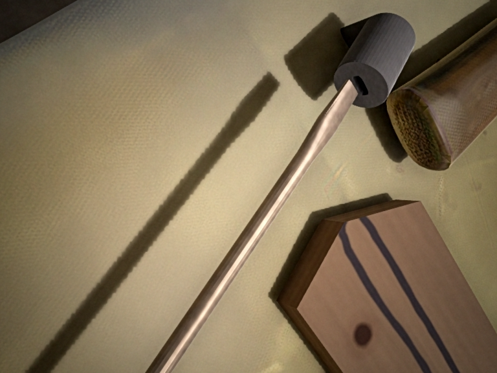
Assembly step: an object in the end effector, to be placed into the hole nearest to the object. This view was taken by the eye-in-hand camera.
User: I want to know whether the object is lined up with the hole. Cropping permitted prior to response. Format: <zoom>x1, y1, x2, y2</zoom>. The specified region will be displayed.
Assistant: <zoom>290, 20, 440, 170</zoom>
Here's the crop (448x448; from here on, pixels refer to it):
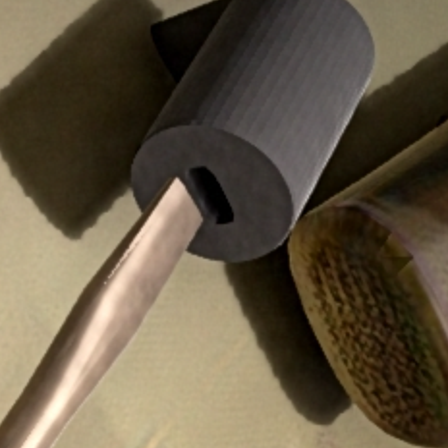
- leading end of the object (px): [186, 199]
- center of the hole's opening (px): [209, 196]
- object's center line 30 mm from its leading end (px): [53, 394]
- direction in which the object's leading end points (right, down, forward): [0.55, -0.77, 0.33]
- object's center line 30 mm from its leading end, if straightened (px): [81, 377]
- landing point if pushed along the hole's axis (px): [217, 147]

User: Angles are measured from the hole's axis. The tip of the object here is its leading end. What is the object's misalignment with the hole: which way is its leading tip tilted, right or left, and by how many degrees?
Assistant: Right, 3.3 degrees

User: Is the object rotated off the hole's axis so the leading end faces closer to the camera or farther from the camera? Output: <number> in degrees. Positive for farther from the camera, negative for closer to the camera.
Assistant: -10.9

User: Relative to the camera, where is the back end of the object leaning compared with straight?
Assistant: Away from the camera

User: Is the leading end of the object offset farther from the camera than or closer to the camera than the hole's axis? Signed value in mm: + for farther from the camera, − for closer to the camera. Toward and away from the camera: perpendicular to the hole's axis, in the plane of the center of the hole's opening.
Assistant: -7.2
